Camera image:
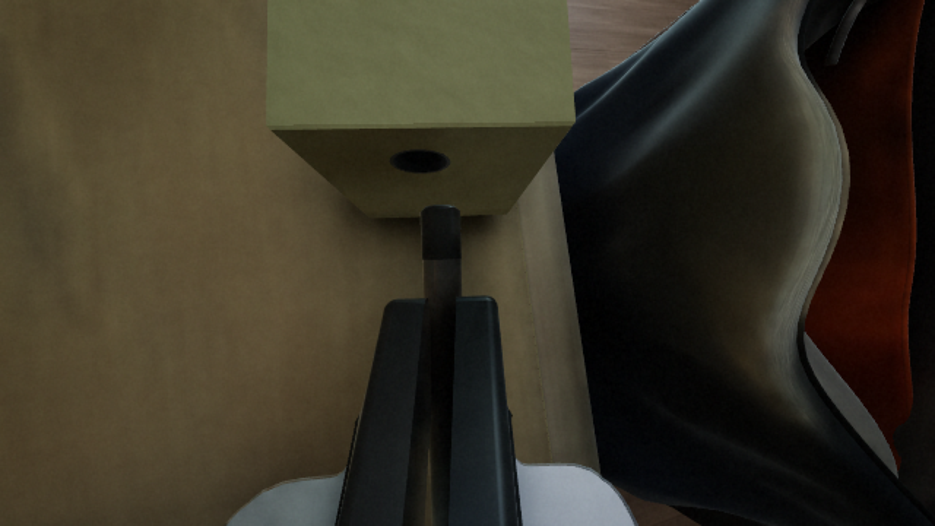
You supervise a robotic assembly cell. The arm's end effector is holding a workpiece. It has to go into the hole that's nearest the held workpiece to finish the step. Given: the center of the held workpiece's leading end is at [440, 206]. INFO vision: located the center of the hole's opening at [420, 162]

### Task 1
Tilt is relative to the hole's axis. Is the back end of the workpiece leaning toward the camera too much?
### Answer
No

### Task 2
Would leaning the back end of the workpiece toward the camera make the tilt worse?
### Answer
No

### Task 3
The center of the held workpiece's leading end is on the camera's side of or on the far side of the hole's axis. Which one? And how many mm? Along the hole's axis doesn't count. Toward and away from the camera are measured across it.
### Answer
Far side, 0.1 mm

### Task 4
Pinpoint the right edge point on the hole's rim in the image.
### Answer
[447, 162]

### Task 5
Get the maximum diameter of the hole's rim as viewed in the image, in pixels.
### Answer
54 px

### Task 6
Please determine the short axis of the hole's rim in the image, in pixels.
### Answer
21 px

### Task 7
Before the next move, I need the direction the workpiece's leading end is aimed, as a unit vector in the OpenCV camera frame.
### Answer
[-0.03, -1.00, -0.05]

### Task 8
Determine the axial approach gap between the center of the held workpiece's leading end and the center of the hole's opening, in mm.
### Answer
9.0 mm
